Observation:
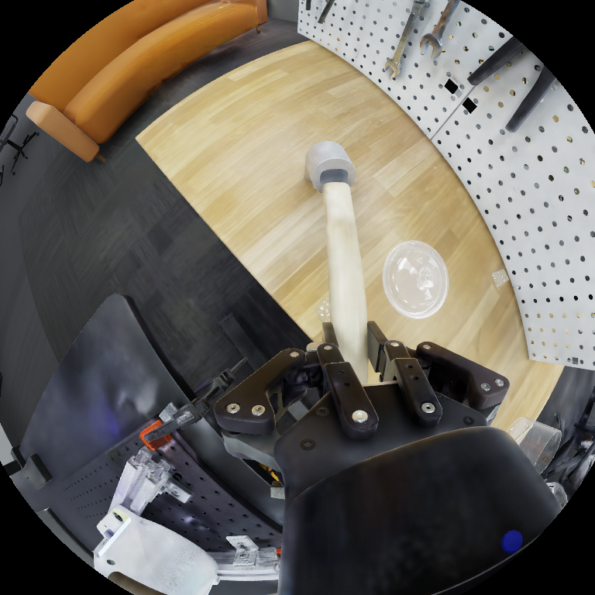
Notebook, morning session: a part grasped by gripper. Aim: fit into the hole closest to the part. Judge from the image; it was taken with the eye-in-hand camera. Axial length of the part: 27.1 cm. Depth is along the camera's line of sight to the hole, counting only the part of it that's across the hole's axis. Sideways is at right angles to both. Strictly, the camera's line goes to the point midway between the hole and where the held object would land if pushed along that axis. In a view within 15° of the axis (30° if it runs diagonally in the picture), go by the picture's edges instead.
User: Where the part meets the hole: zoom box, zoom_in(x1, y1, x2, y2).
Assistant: zoom_in(290, 170, 410, 290)
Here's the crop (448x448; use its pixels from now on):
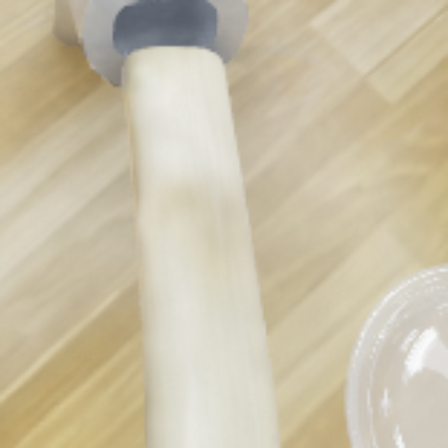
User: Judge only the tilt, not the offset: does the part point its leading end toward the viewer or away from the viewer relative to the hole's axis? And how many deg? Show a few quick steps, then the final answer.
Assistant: Leading end at (172, 69)
50 mm back along its center line: (190, 215)
If it were straight, that would be at (221, 195)
The difference has a component of 11.3 px away from the viewer
At about 2.85 px/mm, that's 11.3 / 2.85 = 4.0 mm
Its back end leans asin(4.0 / 50) = 5° that way, so its leading end points toward the viewer
Answer: Toward, 5°
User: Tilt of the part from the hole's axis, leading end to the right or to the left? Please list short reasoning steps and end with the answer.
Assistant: Leading end at (172, 69)
50 mm back along its center line: (190, 215)
If it were straight, that would be at (221, 195)
The difference has a component of 36.0 px to the left
At about 4.22 px/mm, that's 36.0 / 4.22 = 8.5 mm
Its back end leans asin(8.5 / 50) = 10° that way, so its leading end points to the right
Answer: Right
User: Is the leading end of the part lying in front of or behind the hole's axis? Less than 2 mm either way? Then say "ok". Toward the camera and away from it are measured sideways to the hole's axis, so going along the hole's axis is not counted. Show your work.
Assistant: Leading end at (172, 69), hole at (165, 29)
Gap along the axis ≈ 2.4 mm
Pushed straight in, it lands at (170, 64)
Its miss has a component of 34.3 px away from the viewer
Scale that way ≈ 2.92 px/mm
Offset = 34.3 / 2.92 = 11.7 mm
Answer: Behind
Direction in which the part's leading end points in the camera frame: [0.00, -0.94, 0.33]
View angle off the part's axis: 44°
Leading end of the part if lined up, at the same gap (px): (168, 34)
